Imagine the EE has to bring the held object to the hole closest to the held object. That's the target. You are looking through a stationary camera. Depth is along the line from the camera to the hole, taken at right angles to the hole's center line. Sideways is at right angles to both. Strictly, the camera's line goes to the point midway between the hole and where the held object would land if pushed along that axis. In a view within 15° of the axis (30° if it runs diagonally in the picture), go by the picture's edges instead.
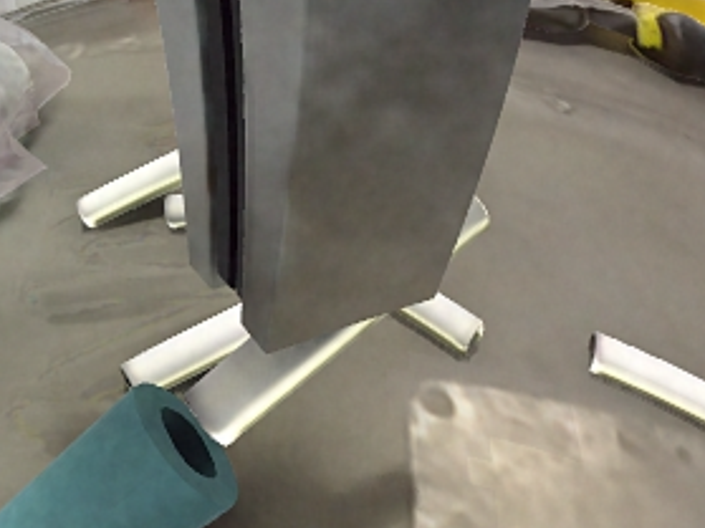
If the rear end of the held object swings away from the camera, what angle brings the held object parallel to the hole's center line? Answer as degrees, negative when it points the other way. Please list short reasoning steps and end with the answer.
Leading end at (203, 421)
10 mm back along its center line: (268, 366)
If it were straight, that would be at (268, 368)
The difference has a component of 2.3 px further from the camera
At about 1.65 px/mm, that's 2.3 / 1.65 = 1.4 mm
Its rear end leans asin(1.4 / 10) = 8° that way, so its leading end points nearer to the camera
Answer: -8
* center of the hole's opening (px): (188, 441)
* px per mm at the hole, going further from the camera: 2.9
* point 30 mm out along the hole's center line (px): (386, 282)
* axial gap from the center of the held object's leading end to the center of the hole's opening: 3.5 mm
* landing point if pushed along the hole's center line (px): (181, 439)
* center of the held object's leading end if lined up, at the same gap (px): (210, 424)
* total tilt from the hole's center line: 8 degrees
